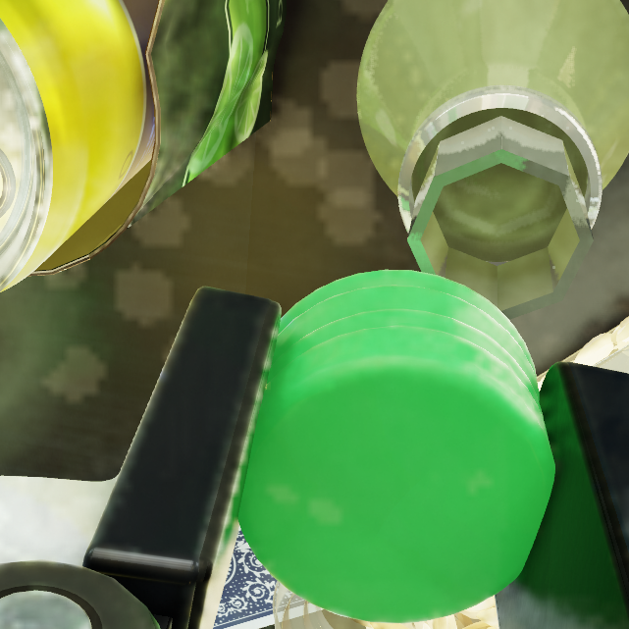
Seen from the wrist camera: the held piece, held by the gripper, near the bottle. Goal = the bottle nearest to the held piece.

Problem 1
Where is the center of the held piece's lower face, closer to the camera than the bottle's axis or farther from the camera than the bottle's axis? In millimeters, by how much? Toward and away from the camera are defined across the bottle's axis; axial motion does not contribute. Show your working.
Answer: Leading end at (393, 391), bottle at (499, 240)
Gap along the axis ≈ 28.1 mm
Pushed straight on, it lands at (414, 275)
Its miss has a component of 42.3 px farther from the camera
Scale that way ≈ 8.23 px/mm
Offset = 42.3 / 8.23 = 5.1 mm
So: farther, 5.1 mm
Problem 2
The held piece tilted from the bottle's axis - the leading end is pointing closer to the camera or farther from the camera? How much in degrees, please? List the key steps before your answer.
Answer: Leading end at (393, 391)
10 mm back along its center line: (393, 449)
If it were straight, that would be at (383, 448)
The difference has a component of 0.2 px farther from the camera
At about 10.09 px/mm, that's 0.2 / 10.09 = 0.0 mm
Its rear end leans asin(0.0 / 10) = 0° that way
So: 0°
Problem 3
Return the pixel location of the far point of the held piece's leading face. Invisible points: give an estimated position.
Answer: (386, 504)
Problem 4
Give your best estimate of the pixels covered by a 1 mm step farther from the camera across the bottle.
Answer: 8.4
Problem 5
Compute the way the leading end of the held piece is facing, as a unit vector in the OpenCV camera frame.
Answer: [0.05, -0.49, 0.87]
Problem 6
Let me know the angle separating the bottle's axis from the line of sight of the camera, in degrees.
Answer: 20°
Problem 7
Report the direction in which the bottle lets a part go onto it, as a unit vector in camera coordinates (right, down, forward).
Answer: [0.13, -0.48, 0.87]
